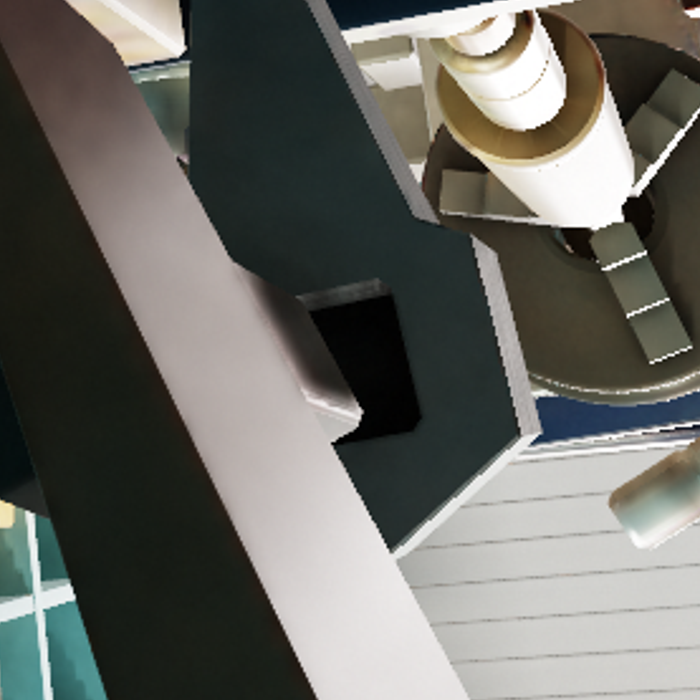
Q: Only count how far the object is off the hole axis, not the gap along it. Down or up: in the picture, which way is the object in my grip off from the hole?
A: down
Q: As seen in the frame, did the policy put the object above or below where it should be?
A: Below
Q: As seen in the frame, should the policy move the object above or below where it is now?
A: Above
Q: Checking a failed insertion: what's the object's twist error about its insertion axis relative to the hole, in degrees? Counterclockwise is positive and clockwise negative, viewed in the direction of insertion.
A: 18°
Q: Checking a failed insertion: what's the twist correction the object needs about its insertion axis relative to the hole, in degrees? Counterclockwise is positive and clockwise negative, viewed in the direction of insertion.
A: -18°
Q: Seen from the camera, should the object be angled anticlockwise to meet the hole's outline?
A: No
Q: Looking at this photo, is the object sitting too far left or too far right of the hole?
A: It's sitting too far left.
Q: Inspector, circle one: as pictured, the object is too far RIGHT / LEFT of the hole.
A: Left
